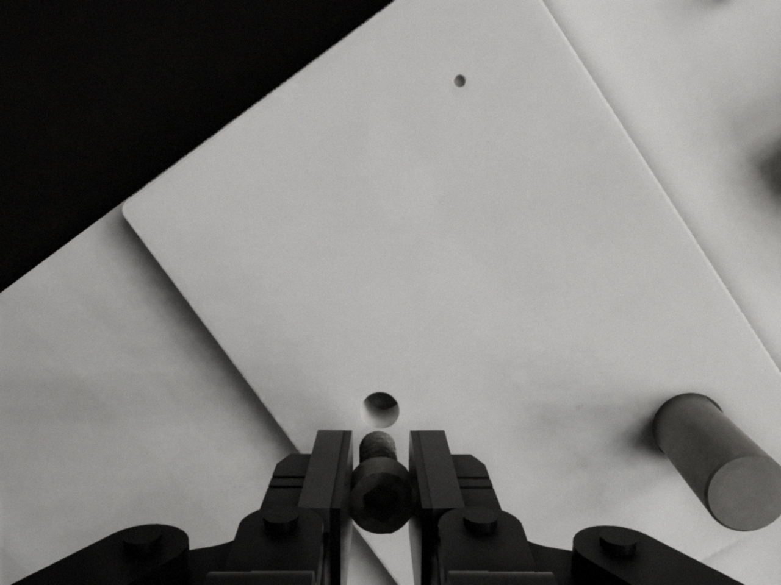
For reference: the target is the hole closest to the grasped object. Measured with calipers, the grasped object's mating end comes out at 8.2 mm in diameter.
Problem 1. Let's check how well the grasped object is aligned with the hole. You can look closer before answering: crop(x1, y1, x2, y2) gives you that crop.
crop(310, 340, 470, 500)
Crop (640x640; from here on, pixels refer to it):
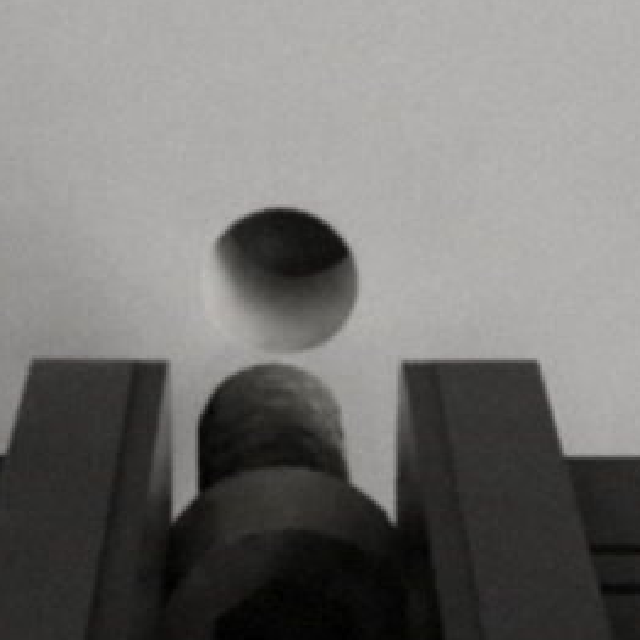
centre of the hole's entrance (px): [280, 282]
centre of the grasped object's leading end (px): [270, 431]
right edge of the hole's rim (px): [354, 296]
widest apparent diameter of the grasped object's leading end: 146 px
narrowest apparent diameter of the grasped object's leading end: 136 px
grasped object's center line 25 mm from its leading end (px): [284, 624]
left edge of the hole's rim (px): [206, 267]
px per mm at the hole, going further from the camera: 15.9
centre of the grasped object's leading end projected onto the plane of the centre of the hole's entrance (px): [285, 354]

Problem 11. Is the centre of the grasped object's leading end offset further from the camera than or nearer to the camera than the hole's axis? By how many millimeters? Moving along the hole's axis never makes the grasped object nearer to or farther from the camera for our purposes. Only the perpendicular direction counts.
further, 4.4 mm

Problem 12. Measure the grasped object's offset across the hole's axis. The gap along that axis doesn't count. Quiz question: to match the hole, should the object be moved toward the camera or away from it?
Toward it

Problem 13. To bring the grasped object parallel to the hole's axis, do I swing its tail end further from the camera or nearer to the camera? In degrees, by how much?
further, 1°

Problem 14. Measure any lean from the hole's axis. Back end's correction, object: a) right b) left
b
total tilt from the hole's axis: 6°
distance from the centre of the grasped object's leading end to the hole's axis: 4.6 mm
